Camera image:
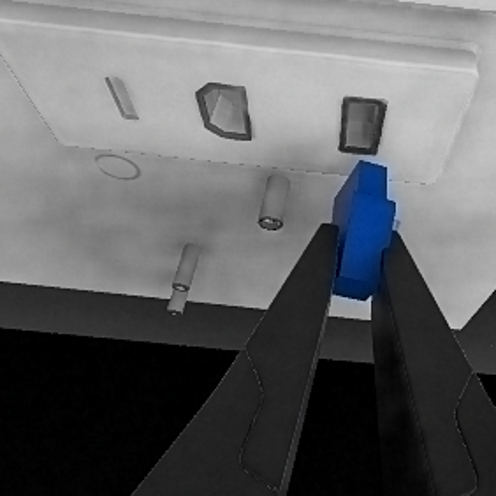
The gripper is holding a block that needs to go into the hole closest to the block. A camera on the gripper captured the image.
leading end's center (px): [359, 184]
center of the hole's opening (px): [361, 128]
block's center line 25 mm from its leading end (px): [352, 284]
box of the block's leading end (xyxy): [333, 159, 387, 205]
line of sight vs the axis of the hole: 51 degrees
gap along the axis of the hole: 18.0 mm
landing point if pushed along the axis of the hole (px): [363, 127]
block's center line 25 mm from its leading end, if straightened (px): [351, 285]

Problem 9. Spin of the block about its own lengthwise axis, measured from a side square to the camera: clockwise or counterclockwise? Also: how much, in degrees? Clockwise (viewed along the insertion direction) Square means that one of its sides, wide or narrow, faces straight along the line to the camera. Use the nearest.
clockwise, 19 degrees

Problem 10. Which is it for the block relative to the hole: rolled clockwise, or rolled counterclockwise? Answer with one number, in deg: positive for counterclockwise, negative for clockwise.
-16

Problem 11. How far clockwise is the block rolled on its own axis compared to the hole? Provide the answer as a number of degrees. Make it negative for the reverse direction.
16

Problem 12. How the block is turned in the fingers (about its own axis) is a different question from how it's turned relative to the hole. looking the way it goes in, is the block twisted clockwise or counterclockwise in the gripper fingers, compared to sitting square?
clockwise

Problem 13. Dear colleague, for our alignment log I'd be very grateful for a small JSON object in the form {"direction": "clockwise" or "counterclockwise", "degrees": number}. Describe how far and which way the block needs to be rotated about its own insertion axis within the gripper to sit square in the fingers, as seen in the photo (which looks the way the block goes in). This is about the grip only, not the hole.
{"direction": "counterclockwise", "degrees": 14}

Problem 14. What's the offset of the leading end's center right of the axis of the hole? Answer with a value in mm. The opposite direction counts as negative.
0.6
